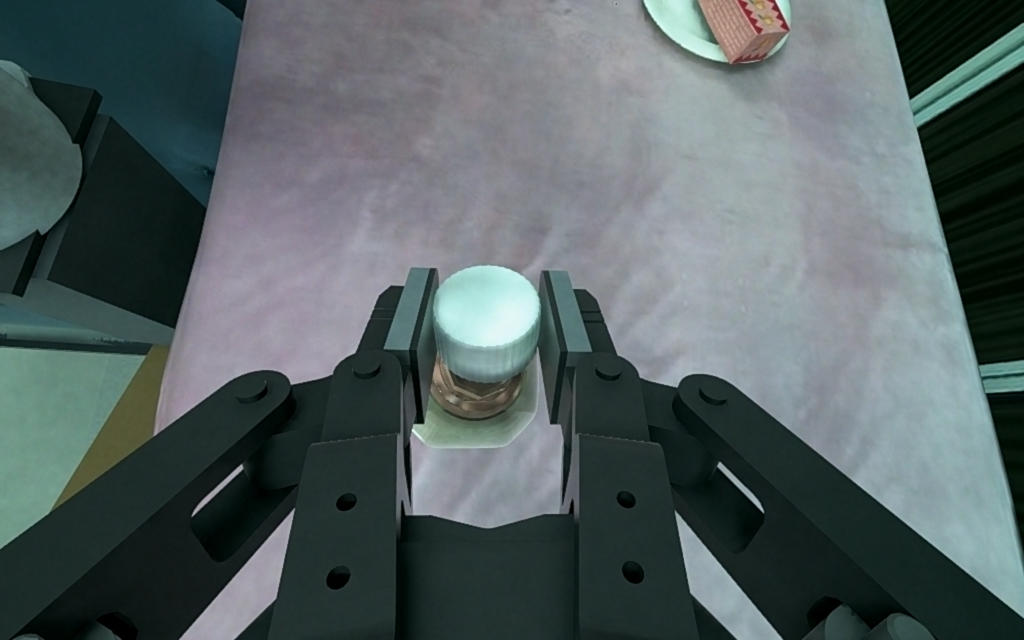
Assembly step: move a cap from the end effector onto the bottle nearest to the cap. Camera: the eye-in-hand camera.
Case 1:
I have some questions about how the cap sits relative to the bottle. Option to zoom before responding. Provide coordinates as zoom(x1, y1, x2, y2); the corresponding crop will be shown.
zoom(390, 230, 600, 440)
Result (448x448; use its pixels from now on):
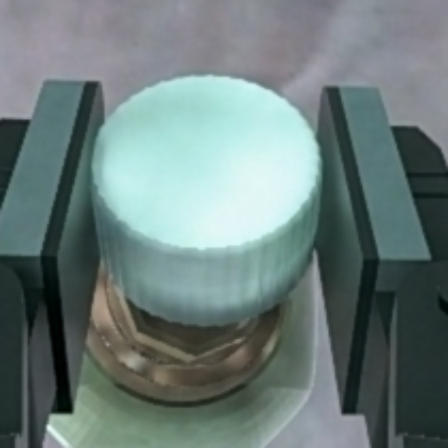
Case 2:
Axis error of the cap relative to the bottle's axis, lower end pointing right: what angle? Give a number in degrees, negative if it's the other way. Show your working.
Lower end at (207, 233)
10 mm back along its center line: (206, 186)
If it were straight, that would be at (217, 217)
The difference has a component of 9.8 px left
At about 8.05 px/mm, that's 9.8 / 8.05 = 1.2 mm
Its top leans asin(1.2 / 10) = 7° that way, so its lower end points right
Answer: 7
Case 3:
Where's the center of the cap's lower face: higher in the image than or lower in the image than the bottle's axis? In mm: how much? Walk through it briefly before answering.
Lower end at (207, 233), bottle at (196, 274)
Gap along the axis ≈ 14.2 mm
Pushed straight on, it lands at (196, 252)
Its miss has a component of 22.8 px toward the top of the picture
Scale that way ≈ 6.73 px/mm
Offset = 22.8 / 6.73 = 3.4 mm
Answer: Higher, 3.4 mm
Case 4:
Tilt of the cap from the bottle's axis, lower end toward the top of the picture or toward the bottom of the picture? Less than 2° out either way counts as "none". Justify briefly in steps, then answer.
Lower end at (207, 233)
10 mm back along its center line: (206, 186)
If it were straight, that would be at (217, 217)
The difference has a component of 32.4 px toward the top of the picture
At about 7.87 px/mm, that's 32.4 / 7.87 = 4.1 mm
Its top leans asin(4.1 / 10) = 24° that way, so its lower end points toward the bottom of the picture
Answer: Down
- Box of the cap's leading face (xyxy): [98, 151, 315, 327]
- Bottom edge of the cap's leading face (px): (205, 327)
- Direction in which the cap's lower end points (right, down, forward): [-0.03, 0.62, 0.79]
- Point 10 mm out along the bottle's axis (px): (203, 263)
